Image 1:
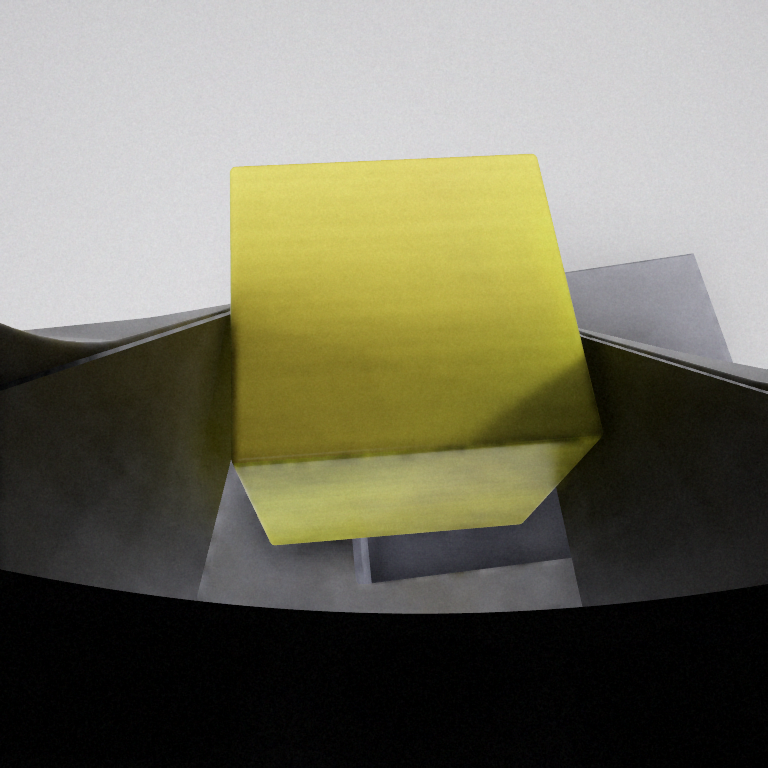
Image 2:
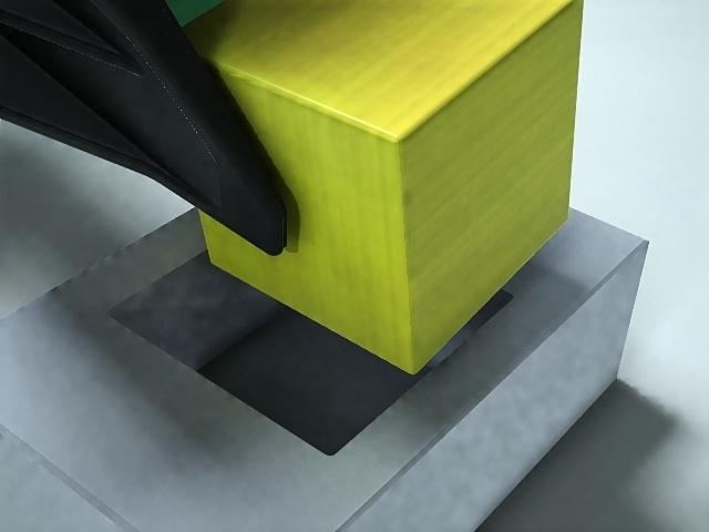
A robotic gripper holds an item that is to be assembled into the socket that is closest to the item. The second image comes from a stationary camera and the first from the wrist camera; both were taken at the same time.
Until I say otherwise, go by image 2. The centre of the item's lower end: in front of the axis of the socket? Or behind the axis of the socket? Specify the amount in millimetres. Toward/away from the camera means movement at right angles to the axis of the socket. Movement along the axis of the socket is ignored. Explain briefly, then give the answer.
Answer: Image 2: leading end at (390, 242), socket at (313, 304)
Image 1: leading end at (386, 417), socket at (471, 437)
Let g be the gap along the axis, d the offset away from image 2's camera, and s the offset to the right in image 2
s ≈ 14.2 mm
In image 2 it looks 12.1 mm out along the axis: 0.77 g + 0.63 d - 0.03 s = 12.1
In image 1 it looks 3.8 mm out along the axis: 0.35 g - 0.7 d + 0.63 s = 3.8
Solving: g = 7.3 mm, d = 11.0 mm
=> behind, 11.0 mm

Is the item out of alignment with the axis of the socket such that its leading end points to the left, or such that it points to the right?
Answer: right

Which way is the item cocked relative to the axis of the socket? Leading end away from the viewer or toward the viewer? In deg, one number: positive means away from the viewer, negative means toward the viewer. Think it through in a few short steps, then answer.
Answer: If it were straight, the item would be seen about 54° from end-on
It's seen about 48° from end-on
Its back end leans 54 - 48 = 6° toward the viewer, so its leading end points away from the viewer
=> 6

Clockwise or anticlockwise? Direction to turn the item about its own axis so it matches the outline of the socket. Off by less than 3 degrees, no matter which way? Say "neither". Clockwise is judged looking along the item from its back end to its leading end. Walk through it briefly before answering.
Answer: Across its leading end, its midline runs from (294, 196) to (497, 294)
Matched to the socket, that would run from (294, 197) to (498, 293)
So it's rolled about 1° clockwise
=> neither
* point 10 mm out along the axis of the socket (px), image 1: (472, 420)
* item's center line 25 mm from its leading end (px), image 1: (393, 364)
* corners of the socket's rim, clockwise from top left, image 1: (335, 344), (572, 309), (634, 549), (356, 585)
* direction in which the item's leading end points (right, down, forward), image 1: [-0.04, 0.42, 0.91]
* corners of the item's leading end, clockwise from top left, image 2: (209, 264), (371, 136), (570, 220), (414, 379)
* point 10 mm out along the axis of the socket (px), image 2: (314, 262)
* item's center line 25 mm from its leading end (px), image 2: (381, 138)
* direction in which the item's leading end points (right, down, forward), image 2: [0.08, 0.73, 0.68]
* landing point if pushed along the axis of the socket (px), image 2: (388, 272)
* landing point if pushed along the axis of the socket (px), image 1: (389, 430)
